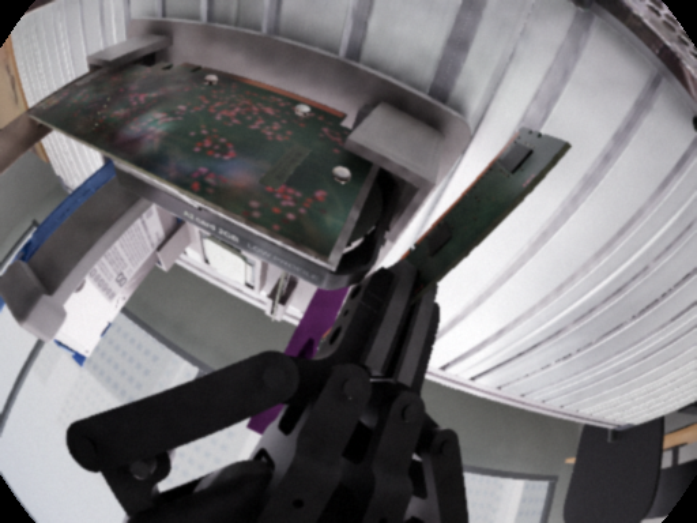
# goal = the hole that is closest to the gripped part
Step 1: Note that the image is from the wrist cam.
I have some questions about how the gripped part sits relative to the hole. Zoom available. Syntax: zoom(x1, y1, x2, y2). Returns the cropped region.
zoom(230, 180, 490, 440)
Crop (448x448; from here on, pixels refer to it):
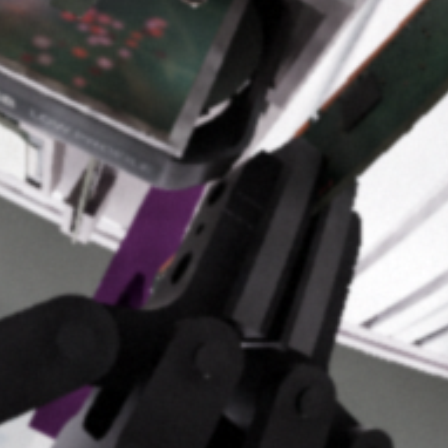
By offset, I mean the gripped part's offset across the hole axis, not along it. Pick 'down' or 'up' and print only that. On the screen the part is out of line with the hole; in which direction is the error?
down
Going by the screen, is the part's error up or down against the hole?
The error is down on the screen.
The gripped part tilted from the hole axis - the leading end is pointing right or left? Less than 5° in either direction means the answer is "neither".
left
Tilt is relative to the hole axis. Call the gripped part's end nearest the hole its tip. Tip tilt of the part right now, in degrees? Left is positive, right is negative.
+16°
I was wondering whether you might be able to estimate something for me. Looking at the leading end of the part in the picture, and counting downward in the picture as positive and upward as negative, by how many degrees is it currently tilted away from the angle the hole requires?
+15°
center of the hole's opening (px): [122, 316]
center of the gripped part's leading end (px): [146, 312]
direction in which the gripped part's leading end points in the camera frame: [-0.55, 0.65, 0.53]
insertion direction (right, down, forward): [-0.31, 0.52, 0.79]
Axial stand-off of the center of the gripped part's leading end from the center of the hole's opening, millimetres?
Hard to tell when looking along the axis: roughly 21 to 39 mm. A look from the side would help.
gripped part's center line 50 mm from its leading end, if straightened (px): [199, 258]
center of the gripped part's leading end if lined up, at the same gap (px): [137, 298]
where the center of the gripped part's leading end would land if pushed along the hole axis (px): [129, 328]
